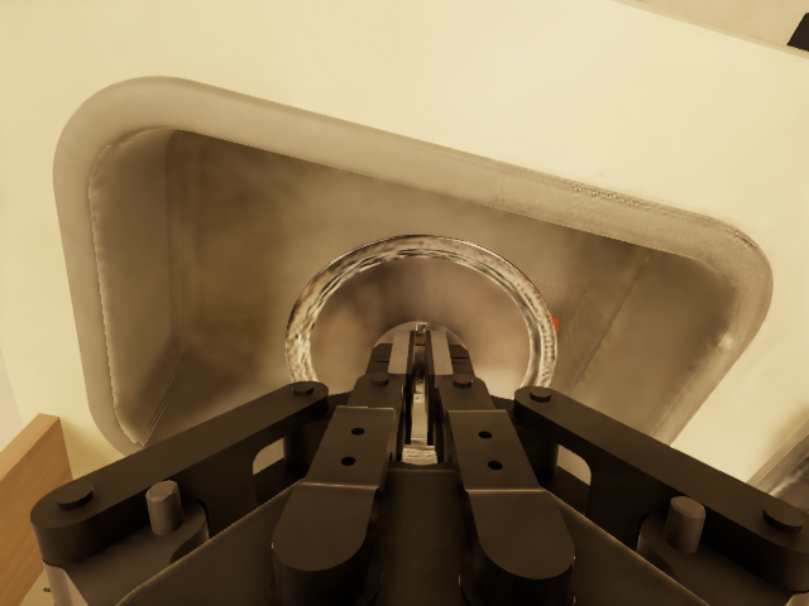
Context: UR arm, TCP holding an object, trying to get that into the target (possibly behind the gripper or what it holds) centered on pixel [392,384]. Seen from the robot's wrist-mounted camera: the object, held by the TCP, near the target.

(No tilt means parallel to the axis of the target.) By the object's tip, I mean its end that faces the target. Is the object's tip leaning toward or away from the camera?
It's leaning away from the camera.
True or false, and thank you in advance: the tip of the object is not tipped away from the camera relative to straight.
False
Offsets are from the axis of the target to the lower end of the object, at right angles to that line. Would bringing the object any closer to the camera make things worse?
Yes
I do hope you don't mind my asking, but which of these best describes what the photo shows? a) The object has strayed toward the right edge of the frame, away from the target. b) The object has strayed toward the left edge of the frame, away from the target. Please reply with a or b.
a
